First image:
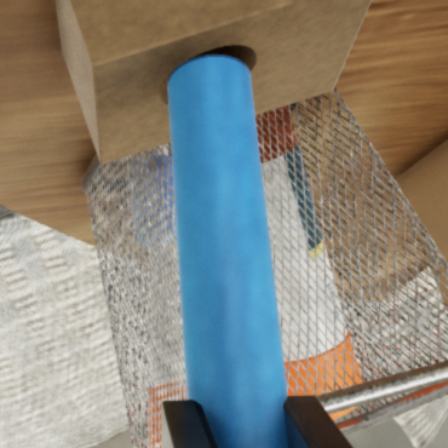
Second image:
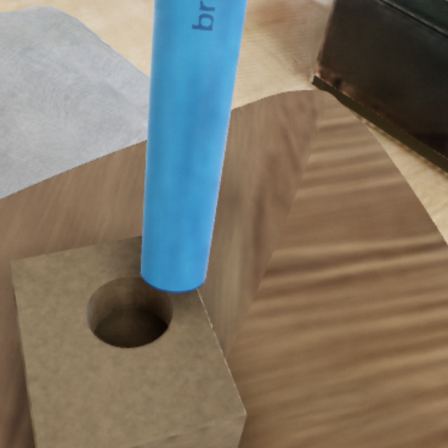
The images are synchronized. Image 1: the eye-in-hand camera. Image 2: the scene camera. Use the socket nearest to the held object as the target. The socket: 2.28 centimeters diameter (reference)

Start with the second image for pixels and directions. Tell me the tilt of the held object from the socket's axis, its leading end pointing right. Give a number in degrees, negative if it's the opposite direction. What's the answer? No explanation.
-4
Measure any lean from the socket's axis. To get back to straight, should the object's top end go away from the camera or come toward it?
Toward
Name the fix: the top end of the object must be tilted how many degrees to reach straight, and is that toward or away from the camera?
17 degrees toward the camera
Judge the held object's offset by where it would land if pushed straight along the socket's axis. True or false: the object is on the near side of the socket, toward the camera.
False
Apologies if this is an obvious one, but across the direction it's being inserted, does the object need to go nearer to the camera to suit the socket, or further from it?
nearer
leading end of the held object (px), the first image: [208, 81]
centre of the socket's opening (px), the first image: [207, 77]
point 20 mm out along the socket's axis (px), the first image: [237, 157]
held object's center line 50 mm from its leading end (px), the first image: [228, 304]
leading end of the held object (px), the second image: [173, 273]
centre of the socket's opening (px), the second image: [129, 310]
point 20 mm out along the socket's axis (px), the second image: [125, 261]
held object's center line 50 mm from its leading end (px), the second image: [192, 77]
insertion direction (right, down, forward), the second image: [-0.06, 0.62, 0.79]
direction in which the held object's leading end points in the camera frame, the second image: [-0.11, 0.82, 0.57]
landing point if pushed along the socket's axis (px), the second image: [172, 290]
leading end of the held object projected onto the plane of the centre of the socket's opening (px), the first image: [197, 50]
